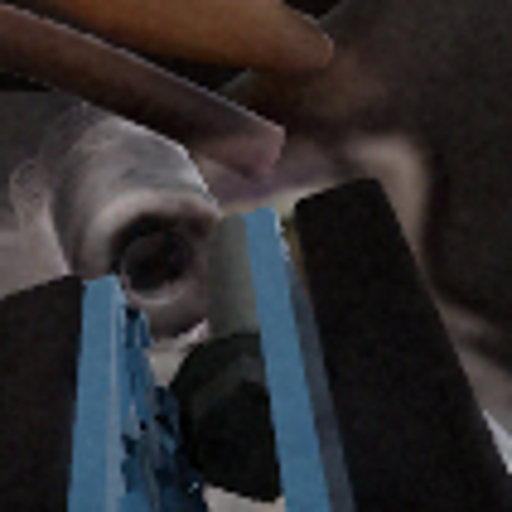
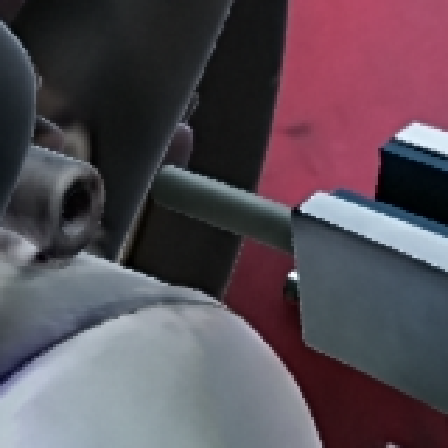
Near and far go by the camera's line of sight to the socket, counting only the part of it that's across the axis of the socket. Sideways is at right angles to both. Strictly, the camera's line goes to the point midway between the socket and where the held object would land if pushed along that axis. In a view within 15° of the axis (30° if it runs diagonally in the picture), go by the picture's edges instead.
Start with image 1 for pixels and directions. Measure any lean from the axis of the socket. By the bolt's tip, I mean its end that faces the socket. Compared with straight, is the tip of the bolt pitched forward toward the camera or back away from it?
The tip is pitched back away from the camera.

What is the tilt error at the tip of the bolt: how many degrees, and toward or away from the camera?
8° away from the camera

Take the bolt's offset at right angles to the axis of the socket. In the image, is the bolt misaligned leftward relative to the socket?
No

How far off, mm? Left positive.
-7.5 mm

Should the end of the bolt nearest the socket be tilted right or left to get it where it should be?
left

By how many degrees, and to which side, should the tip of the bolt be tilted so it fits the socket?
8° to the left

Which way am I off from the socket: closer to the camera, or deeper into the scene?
Closer to the camera.

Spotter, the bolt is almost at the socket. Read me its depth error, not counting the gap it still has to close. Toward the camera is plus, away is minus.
+4.0 mm

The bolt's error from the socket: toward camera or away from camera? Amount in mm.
Toward camera, 4.0 mm.
